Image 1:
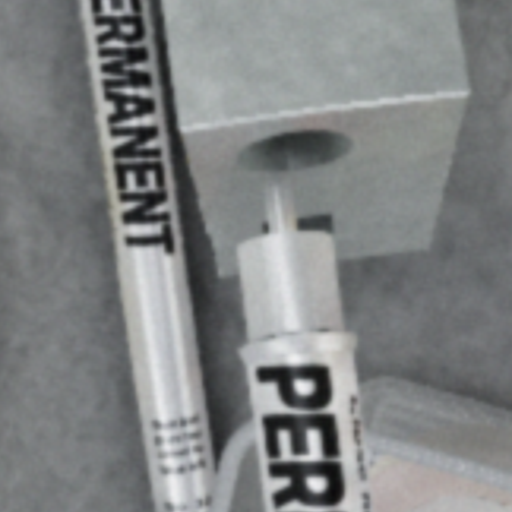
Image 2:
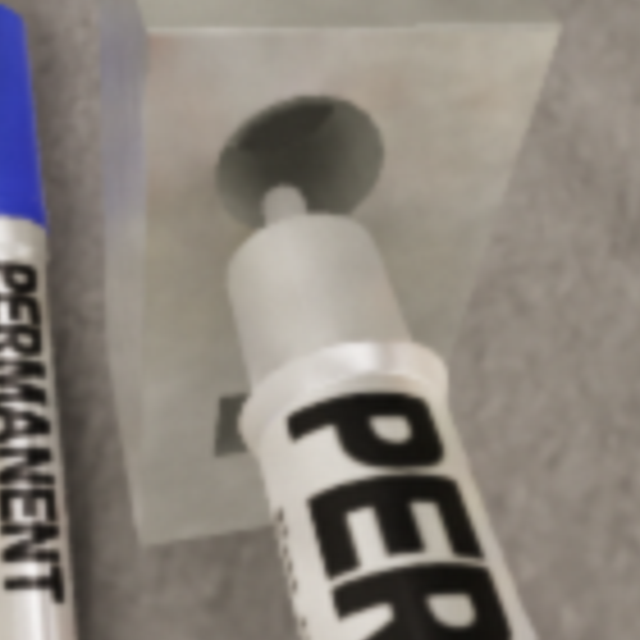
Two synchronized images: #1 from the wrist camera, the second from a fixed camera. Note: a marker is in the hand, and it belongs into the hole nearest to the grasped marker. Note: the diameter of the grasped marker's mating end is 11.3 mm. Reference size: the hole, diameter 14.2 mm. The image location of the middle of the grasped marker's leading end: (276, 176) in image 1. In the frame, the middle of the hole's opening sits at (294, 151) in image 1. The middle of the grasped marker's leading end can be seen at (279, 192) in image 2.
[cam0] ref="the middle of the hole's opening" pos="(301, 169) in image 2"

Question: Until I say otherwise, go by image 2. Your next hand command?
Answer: Tilt the marker's tail end 2° right and 3° towards the camera, pivoting on its leading end. Shift the marker 2.3 mm right and 1.2 mm away from the camera. Then push it straight in.
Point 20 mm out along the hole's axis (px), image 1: (317, 306)
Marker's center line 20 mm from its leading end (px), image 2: (341, 395)
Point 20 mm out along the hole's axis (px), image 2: (372, 347)
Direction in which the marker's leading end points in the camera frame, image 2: [-0.25, -0.76, 0.60]
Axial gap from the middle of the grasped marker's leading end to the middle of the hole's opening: 2.9 mm
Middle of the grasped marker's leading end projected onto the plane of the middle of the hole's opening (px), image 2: (270, 169)
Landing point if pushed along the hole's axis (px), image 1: (273, 154)
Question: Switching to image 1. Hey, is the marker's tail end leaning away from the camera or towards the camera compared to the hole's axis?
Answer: Away
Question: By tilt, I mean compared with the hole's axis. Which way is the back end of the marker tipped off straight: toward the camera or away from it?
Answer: The back end is tipped away from the camera.
